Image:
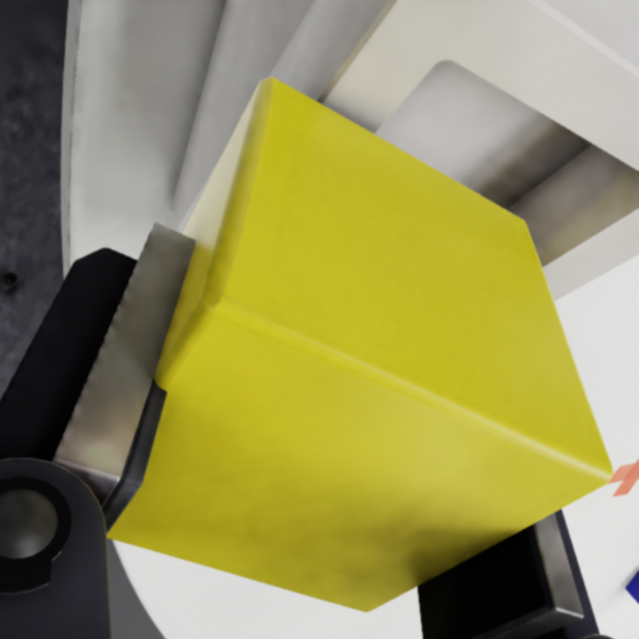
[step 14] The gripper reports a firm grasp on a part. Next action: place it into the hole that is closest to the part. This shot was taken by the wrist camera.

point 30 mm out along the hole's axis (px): x=473, y=364
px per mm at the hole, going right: 5.5
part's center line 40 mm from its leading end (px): x=319, y=448
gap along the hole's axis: 0.0095 m
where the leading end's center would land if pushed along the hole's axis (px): x=326, y=219

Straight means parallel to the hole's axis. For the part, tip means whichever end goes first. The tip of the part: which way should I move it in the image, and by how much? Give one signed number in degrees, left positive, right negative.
-2°

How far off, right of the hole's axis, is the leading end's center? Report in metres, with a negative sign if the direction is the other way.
-0.0241

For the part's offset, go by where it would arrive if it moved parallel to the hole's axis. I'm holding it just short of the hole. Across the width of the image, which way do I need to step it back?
To the right.

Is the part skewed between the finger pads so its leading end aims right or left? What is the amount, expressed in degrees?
0°
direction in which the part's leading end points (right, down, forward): [0.04, -0.71, 0.71]

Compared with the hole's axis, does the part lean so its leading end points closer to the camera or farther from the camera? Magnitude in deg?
farther, 15°

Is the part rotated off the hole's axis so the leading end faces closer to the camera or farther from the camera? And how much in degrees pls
farther, 15°
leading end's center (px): x=325, y=260

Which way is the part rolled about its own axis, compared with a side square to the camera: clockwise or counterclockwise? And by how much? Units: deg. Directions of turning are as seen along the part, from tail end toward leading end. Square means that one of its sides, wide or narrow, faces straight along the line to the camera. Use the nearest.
clockwise, 29°

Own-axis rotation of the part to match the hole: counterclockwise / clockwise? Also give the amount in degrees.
clockwise, 1°

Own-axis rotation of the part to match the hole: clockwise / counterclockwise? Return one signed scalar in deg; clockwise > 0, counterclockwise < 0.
1
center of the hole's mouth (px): x=456, y=220
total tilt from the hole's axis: 15°
